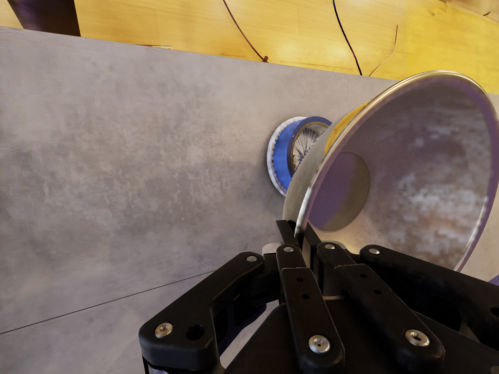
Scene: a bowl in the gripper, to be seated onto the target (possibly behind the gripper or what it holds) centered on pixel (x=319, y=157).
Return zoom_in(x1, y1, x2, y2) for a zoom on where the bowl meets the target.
zoom_in(160, 64, 470, 374)
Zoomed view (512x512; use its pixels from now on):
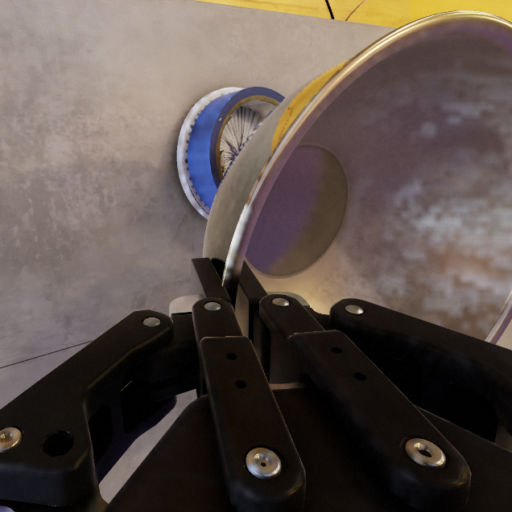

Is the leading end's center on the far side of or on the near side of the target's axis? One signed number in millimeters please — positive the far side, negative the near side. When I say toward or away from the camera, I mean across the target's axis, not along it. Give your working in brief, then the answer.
Leading end at (295,212), target at (264,155)
Gap along the axis ≈ 45.0 mm
Pushed straight on, it lands at (242,208)
Its miss has a component of 22.4 px to the near side
Scale that way ≈ 1.1 px/mm
Offset = 22.4 / 1.1 = 20.4 mm
Answer: -20.4

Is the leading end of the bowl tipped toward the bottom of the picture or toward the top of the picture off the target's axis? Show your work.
Leading end at (295,212)
50 mm back along its center line: (368,243)
If it were straight, that would be at (377,218)
The difference has a component of 25.3 px toward the bottom of the picture
At about 2.08 px/mm, that's 25.3 / 2.08 = 12.2 mm
Its back end leans asin(12.2 / 50) = 14° that way, so its leading end points toward the top of the picture
Answer: Up

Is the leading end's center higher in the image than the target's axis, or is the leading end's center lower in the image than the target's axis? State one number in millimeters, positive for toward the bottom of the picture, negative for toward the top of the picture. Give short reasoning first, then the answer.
Leading end at (295,212), target at (264,155)
Gap along the axis ≈ 45.0 mm
Pushed straight on, it lands at (242,208)
Its miss has a component of 53.4 px toward the bottom of the picture
Scale that way ≈ 1.46 px/mm
Offset = 53.4 / 1.46 = 36.6 mm
Answer: +36.6

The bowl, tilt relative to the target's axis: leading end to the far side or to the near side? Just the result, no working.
Far side

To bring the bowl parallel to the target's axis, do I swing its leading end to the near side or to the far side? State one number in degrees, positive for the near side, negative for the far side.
+5

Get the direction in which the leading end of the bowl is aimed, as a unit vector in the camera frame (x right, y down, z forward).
[-0.40, -0.28, 0.87]

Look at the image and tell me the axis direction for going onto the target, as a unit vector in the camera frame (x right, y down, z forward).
[-0.49, -0.03, 0.87]

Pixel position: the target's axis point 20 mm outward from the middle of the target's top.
(286,153)
